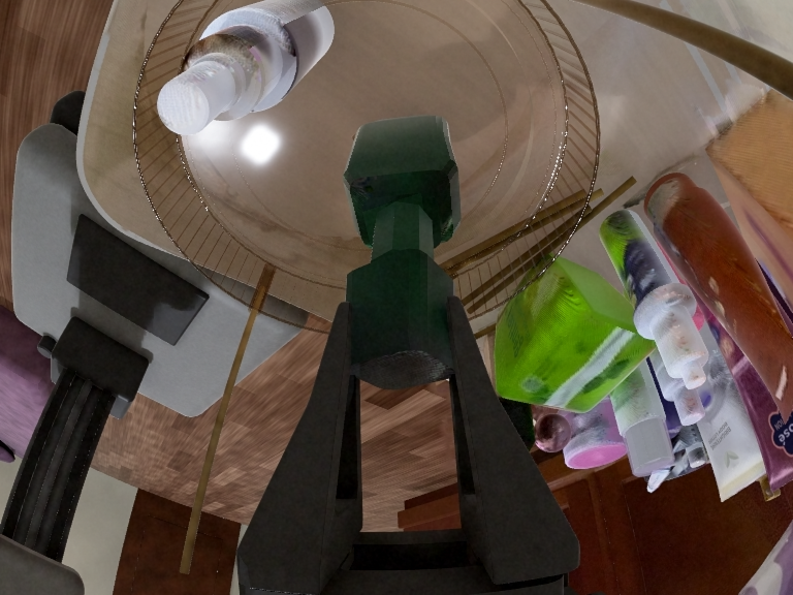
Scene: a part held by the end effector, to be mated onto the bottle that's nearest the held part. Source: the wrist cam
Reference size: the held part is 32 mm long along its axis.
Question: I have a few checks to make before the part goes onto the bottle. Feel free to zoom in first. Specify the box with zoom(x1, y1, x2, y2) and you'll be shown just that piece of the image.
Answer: zoom(270, 180, 510, 420)
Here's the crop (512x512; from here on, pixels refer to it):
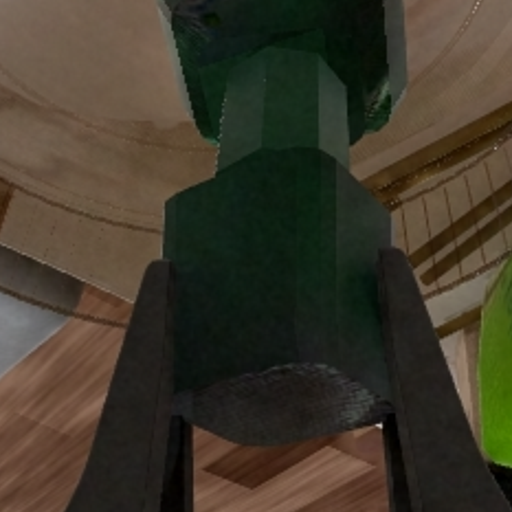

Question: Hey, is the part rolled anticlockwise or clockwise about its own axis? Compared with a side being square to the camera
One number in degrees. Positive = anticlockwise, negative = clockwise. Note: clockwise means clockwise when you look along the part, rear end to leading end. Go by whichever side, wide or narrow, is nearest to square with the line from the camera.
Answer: 34

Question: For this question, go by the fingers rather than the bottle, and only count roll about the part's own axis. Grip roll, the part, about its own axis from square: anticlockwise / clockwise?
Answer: anticlockwise

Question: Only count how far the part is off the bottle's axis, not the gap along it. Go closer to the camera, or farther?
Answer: Farther.

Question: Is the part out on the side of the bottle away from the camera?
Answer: No

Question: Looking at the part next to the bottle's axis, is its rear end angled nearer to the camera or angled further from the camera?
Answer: further

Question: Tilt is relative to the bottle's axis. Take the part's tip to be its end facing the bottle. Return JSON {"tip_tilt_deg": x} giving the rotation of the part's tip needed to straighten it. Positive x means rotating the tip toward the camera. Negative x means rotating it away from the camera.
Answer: {"tip_tilt_deg": -12}

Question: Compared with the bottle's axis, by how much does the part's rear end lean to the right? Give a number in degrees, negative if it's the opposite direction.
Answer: 2

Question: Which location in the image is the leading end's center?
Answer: (280, 217)

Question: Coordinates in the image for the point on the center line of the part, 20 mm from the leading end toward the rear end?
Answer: (280, 332)

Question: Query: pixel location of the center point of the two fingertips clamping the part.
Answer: (277, 265)

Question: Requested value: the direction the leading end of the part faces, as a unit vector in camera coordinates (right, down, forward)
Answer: [0.01, -0.85, 0.52]

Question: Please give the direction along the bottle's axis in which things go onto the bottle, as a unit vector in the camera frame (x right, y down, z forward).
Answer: [0.03, -0.72, 0.69]

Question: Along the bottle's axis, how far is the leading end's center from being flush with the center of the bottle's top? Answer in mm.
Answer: 7 mm

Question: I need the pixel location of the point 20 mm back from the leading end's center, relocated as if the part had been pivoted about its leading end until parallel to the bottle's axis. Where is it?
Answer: (276, 316)

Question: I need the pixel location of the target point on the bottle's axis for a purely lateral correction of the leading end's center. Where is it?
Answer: (278, 230)

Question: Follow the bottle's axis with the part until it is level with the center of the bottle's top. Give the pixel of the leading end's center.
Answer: (281, 189)

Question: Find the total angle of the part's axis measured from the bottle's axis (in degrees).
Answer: 13°
